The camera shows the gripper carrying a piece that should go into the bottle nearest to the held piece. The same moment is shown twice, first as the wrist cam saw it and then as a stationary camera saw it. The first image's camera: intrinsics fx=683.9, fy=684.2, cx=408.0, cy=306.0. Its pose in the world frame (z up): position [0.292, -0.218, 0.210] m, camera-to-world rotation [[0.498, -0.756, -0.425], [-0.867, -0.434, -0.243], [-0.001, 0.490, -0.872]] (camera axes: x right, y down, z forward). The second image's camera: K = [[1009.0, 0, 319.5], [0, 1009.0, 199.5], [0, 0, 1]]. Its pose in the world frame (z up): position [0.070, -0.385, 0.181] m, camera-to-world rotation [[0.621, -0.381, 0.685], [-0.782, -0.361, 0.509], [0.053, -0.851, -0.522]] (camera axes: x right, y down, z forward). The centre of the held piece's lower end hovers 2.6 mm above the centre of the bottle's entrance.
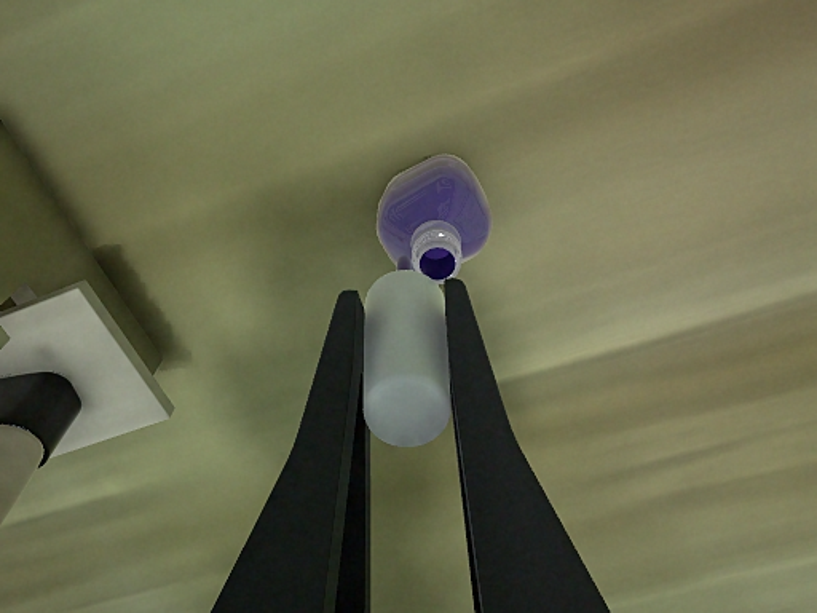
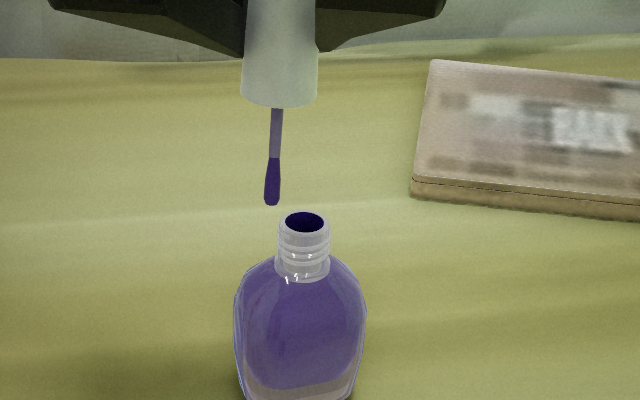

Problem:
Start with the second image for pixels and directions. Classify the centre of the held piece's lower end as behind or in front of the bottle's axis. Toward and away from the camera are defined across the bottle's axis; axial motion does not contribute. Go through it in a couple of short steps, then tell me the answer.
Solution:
The second image: leading end at [271, 203], bottle at [304, 221]
The first image: leading end at [404, 261], bottle at [437, 264]
Let g be the gap along the axis, d the offset away from the second image's camera, and s the offset to the right in the second image
s ≈ -8.1 mm
In the second image it looks 3.9 mm out along the axis: 0.84 g + 0.54 d + 0.01 s = 3.9
In the first image it looks -1.5 mm out along the axis: 0.44 g - 0.9 d - 0.05 s = -1.5
Solving: g = 2.6 mm, d = 3.4 mm
Answer: behind
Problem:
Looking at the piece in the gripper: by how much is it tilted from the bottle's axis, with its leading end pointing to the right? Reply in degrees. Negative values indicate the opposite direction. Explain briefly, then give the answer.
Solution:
Leading end at [271, 203]
30 mm back along its center line: [279, 84]
If it were straight, that would be at [275, 88]
The difference has a component of 3.6 px to the right
At about 4.47 px/mm, that's 3.6 / 4.47 = 0.8 mm
Its tail end leans asin(0.8 / 30) = 2° that way, so its leading end points to the left
Answer: -2
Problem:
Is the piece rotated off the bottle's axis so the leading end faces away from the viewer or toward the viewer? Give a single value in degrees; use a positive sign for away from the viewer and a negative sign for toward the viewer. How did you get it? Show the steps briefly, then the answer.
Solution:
Leading end at [271, 203]
30 mm back along its center line: [279, 84]
If it were straight, that would be at [275, 88]
The difference has a component of 4.7 px away from the viewer
At about 1.91 px/mm, that's 4.7 / 1.91 = 2.5 mm
Its tail end leans asin(2.5 / 30) = 5° that way, so its leading end points toward the viewer
Answer: -5
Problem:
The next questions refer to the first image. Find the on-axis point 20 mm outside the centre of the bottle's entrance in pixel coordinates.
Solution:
[440, 302]
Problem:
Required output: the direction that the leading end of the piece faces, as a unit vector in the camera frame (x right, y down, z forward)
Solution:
[-0.01, -0.41, 0.91]
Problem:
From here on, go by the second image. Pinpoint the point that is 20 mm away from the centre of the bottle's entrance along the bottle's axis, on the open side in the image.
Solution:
[308, 147]
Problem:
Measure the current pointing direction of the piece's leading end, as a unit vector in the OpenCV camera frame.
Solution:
[-0.08, 0.89, 0.45]
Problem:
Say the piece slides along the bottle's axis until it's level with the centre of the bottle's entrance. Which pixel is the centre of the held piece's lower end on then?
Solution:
[271, 212]
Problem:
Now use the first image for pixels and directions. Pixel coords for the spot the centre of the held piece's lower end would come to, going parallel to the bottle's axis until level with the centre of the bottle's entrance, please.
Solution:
[404, 256]
